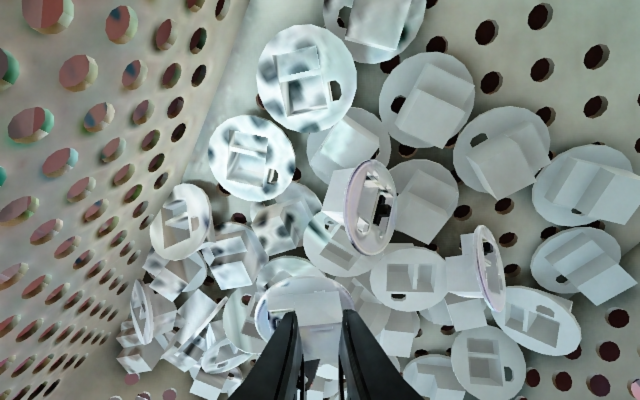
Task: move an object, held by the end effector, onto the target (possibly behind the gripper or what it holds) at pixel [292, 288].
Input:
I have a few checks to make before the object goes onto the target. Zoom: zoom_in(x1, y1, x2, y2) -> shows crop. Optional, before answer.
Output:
zoom_in(160, 100, 460, 400)
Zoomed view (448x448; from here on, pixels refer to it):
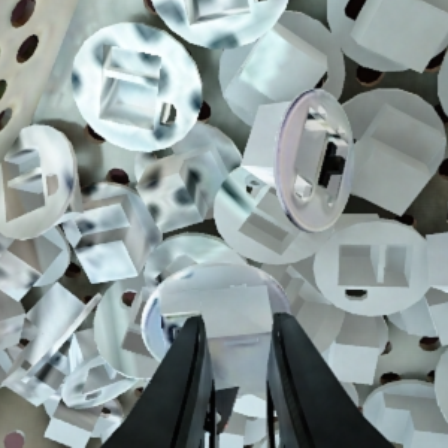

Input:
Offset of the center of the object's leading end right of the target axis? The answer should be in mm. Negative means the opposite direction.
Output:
7.0

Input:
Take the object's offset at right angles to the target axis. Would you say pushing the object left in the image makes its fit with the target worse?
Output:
No

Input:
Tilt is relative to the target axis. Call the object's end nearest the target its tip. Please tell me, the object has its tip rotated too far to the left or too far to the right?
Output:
Too far to the left.

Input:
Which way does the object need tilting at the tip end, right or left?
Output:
Right

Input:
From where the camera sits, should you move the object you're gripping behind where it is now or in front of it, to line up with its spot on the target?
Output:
Behind

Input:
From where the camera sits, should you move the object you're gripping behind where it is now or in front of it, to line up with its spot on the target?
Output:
Behind

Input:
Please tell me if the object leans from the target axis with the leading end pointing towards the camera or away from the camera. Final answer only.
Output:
Away

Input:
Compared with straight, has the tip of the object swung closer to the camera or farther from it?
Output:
farther
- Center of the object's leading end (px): (217, 316)
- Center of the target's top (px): (197, 281)
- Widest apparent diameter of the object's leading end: 147 px
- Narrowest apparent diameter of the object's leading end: 113 px
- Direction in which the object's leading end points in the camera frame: [-0.10, -0.39, 0.91]
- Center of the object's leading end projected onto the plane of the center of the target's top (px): (232, 240)
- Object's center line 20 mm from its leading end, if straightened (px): (200, 396)
